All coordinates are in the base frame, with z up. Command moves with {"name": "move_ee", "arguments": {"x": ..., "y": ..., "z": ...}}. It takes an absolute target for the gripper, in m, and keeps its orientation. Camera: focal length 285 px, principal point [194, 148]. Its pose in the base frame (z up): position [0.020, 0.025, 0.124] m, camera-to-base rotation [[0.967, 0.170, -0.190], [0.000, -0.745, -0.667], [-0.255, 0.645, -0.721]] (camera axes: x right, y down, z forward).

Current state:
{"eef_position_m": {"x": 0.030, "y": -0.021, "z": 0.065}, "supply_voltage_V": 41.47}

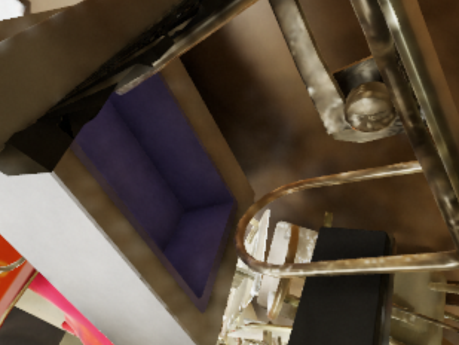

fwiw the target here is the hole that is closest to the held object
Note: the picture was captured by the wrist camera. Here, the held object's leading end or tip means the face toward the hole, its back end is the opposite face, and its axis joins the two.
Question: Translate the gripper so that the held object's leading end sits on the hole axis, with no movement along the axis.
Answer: {"name": "move_ee", "arguments": {"x": 0.027, "y": -0.016, "z": 0.074}}
